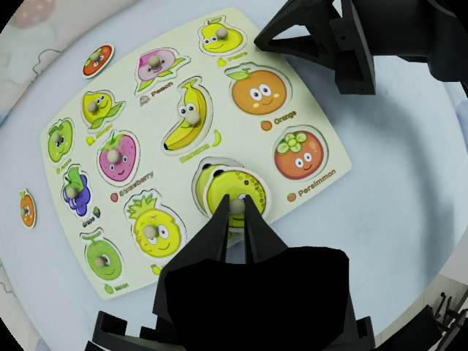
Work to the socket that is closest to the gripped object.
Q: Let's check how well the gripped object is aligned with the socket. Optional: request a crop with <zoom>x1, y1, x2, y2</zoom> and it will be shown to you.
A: <zoom>180, 120, 360, 300</zoom>
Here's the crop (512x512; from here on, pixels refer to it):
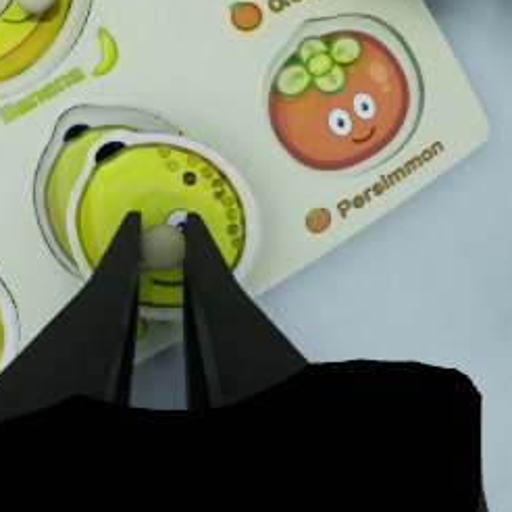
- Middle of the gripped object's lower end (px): (163, 229)
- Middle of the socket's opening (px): (122, 200)
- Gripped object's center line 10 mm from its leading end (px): (163, 243)
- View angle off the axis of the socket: 3°
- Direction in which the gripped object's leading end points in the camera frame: [0.02, -0.22, 0.98]
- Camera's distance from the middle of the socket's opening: 15.0 cm
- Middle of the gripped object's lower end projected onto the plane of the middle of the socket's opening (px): (162, 226)
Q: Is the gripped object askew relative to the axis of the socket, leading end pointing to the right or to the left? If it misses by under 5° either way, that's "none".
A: none
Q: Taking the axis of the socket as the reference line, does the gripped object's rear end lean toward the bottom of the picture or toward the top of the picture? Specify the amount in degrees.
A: 16° down
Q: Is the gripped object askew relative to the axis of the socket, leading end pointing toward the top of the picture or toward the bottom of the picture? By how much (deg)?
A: 16° up
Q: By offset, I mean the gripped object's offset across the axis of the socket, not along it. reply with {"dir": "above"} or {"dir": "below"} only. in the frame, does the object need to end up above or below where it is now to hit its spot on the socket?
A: {"dir": "above"}
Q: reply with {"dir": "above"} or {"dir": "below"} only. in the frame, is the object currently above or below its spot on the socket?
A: {"dir": "below"}
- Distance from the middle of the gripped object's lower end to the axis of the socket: 13.4 mm
